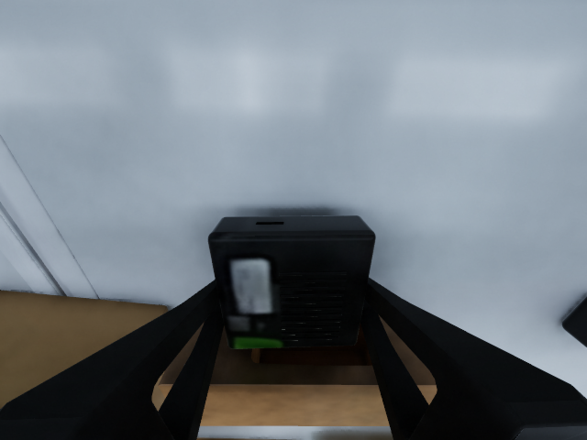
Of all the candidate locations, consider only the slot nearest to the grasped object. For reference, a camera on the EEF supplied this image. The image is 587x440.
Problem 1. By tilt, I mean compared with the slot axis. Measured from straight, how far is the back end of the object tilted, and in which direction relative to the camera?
5°, away from the camera
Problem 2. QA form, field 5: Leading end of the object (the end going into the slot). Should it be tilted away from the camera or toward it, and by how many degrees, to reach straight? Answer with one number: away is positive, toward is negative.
5°
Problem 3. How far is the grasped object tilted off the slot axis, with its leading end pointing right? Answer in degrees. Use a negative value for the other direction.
2
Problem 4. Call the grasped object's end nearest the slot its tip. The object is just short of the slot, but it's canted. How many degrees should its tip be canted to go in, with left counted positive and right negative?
+2°
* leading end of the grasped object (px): [292, 331]
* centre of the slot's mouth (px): [318, 339]
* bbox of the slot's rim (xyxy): [249, 317, 392, 365]
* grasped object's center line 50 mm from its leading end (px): [292, 261]
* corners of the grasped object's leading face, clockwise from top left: [237, 318], [346, 315], [356, 347], [228, 351]
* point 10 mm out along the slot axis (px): [319, 328]
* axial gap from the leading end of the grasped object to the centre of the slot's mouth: 4 mm
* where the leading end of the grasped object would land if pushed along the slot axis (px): [292, 336]
